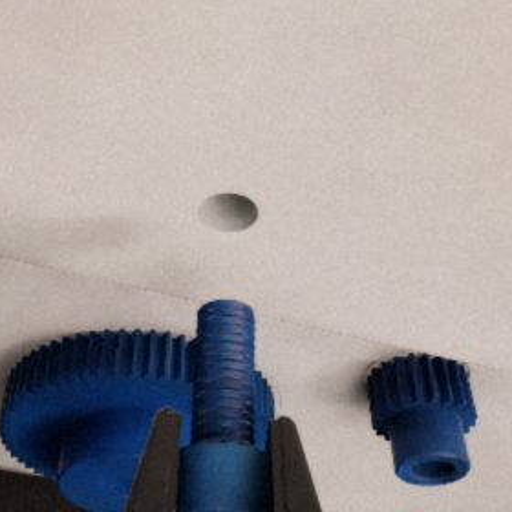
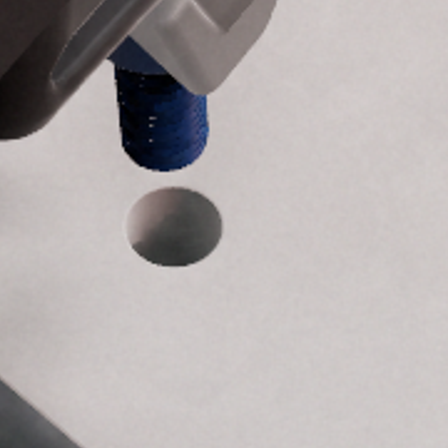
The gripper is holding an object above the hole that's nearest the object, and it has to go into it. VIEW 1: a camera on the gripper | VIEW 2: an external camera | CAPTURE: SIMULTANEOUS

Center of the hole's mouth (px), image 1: x=227, y=213
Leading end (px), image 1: x=226, y=314
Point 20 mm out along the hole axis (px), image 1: x=226, y=328
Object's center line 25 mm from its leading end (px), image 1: x=220, y=502
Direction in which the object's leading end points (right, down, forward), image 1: [0.05, -0.76, 0.65]
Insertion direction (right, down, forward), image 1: [0.04, -0.71, 0.71]
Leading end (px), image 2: x=165, y=138
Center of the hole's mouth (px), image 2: x=173, y=226
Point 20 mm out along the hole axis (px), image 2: x=174, y=101
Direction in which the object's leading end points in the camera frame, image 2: [0.02, 0.58, 0.81]
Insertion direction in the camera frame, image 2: [-0.02, 0.63, 0.77]
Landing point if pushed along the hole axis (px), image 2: x=164, y=240
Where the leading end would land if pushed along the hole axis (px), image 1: x=226, y=221
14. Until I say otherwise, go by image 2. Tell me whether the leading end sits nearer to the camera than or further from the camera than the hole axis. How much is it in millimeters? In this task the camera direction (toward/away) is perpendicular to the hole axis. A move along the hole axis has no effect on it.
Nearer, 1.6 mm
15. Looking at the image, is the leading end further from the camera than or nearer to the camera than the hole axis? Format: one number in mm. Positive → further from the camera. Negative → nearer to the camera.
-1.6
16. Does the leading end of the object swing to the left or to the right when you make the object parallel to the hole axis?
Left
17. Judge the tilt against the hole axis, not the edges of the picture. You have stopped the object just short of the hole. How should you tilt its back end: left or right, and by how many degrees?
Right, 3°
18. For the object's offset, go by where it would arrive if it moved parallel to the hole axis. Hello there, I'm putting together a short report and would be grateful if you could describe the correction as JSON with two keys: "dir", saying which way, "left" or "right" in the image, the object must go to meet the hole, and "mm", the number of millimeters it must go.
{"dir": "right", "mm": 0.8}
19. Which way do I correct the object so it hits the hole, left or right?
right
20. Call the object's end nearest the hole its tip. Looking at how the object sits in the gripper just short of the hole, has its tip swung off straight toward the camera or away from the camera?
Its tip has swung 3° away from the camera.
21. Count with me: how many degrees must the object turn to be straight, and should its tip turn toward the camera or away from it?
3 degrees, toward the camera.
